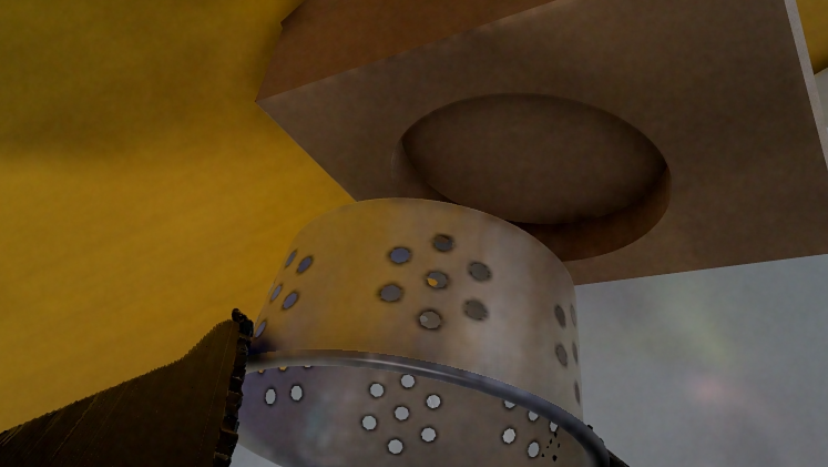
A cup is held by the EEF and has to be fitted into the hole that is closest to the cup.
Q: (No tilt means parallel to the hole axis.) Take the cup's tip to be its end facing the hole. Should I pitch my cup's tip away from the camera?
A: No.
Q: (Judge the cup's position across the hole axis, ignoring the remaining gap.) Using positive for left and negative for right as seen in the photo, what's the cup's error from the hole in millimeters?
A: +18 mm
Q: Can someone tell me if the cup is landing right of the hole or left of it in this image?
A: It's landing left of it.
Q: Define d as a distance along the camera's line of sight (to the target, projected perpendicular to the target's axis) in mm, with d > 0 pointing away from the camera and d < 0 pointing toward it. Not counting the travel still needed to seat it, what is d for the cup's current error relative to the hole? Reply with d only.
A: -9
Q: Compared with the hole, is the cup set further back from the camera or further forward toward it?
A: Further forward
